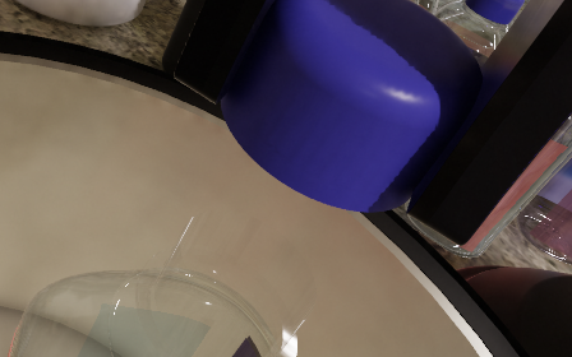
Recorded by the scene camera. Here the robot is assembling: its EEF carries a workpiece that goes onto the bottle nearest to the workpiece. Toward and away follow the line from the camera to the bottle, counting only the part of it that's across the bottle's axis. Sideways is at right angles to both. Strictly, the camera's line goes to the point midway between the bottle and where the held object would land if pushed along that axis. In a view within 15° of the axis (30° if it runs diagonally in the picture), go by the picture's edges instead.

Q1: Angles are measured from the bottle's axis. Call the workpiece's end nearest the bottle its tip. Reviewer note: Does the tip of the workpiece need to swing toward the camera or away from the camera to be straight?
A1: The tip needs to swing 5° toward the camera.

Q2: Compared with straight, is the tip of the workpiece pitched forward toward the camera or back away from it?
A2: The tip is pitched back away from the camera.

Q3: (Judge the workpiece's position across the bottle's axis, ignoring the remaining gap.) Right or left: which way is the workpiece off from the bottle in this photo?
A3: It's off to the left.
